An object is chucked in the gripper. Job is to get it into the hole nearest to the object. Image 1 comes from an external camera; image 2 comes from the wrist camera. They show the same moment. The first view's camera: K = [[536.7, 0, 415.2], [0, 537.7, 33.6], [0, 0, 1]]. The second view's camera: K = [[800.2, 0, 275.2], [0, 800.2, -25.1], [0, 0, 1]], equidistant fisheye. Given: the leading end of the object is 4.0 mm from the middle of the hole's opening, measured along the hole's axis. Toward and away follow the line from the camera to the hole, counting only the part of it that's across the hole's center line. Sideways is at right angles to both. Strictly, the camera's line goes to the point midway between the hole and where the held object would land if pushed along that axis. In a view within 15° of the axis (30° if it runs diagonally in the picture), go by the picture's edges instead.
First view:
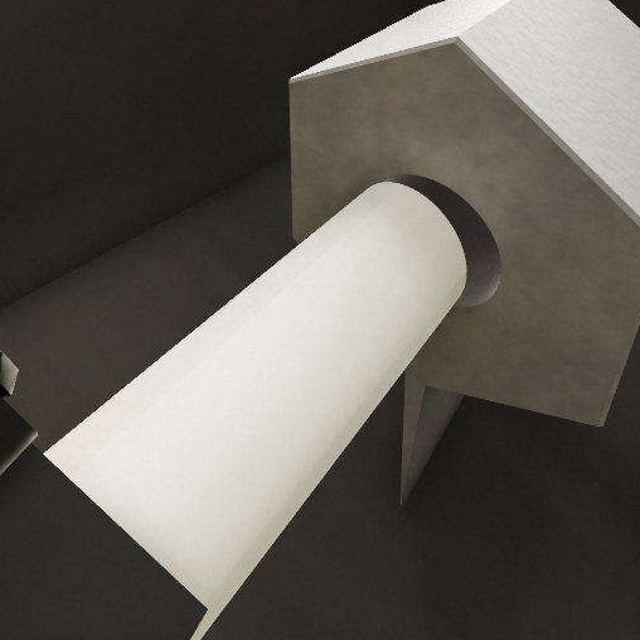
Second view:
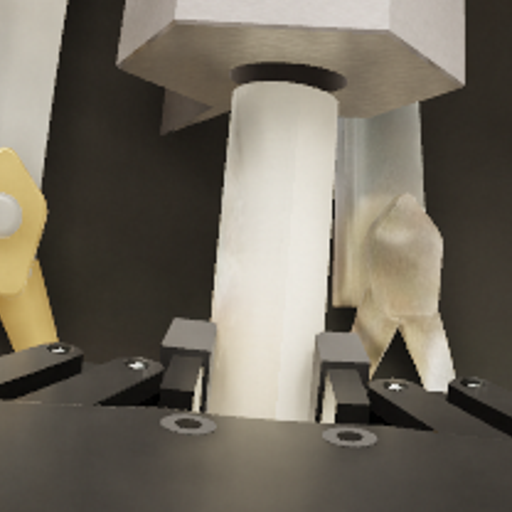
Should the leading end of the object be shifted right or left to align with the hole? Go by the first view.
Right
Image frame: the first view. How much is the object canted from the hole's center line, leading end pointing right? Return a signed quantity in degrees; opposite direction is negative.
2
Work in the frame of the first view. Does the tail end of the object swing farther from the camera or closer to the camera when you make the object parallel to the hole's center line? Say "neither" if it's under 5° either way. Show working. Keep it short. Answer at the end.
If it were straight, the object would be seen about 52° from end-on
It's seen about 51° from end-on
Its tail end leans 52 - 51 = 1° closer to the camera, so its leading end points farther from the camera
So: neither
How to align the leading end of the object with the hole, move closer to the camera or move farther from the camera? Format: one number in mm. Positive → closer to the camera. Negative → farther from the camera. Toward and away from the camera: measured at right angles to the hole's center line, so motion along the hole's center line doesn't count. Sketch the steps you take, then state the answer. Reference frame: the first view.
The first view: leading end at [409, 243], hole at [431, 241]
The second view: leading end at [285, 97], hole at [288, 79]
Let g be the gap along the axis, d the offset away from the first view's camera, and s the offset to the right in the first view
s ≈ -2.0 mm
In the first view it looks 2.2 mm out along the axis: 0.77 g + 0.63 d + 0.01 s = 2.2
In the second view it looks -0.2 mm across the axis (right is positive): -0.78 d + 0.63 s = -0.2
Solving: g = 4.0 mm, d = -1.4 mm
So: -1.4
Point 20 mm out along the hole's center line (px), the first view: [338, 352]
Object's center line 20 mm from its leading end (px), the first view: [300, 353]
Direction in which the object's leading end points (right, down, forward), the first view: [0.56, -0.27, 0.79]
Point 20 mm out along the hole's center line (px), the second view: [279, 191]
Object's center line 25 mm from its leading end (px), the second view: [273, 241]
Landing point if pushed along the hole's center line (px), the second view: [287, 75]
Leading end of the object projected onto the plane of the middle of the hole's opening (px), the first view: [424, 225]
